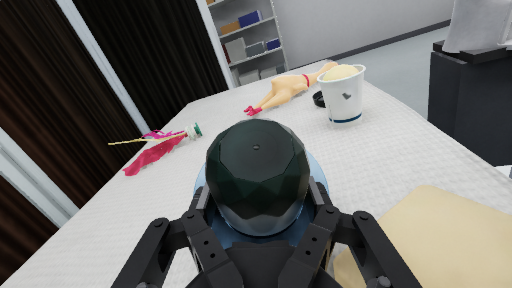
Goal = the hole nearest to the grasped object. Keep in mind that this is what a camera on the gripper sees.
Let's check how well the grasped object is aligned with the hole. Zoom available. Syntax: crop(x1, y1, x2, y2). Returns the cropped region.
crop(180, 118, 350, 288)
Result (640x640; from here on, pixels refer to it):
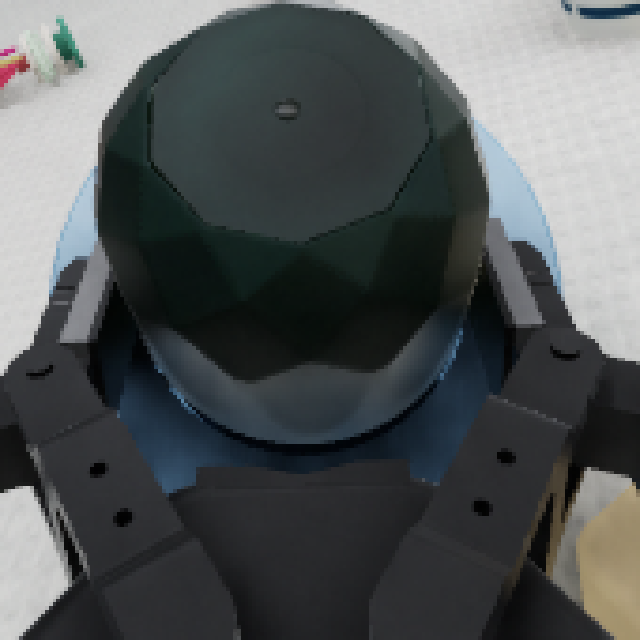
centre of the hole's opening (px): (301,274)
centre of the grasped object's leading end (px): (300,266)
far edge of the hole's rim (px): (283,127)
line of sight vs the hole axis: 16°
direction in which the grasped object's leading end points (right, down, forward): [0.05, 0.55, 0.83]
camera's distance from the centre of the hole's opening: 19.3 cm
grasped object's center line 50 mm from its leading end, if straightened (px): (290,185)
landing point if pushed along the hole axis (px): (301,271)
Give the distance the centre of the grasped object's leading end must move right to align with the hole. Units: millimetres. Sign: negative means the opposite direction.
0
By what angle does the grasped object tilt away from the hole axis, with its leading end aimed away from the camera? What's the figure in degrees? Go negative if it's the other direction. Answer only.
-6
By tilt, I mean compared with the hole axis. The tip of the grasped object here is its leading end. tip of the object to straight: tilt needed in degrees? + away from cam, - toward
+6°
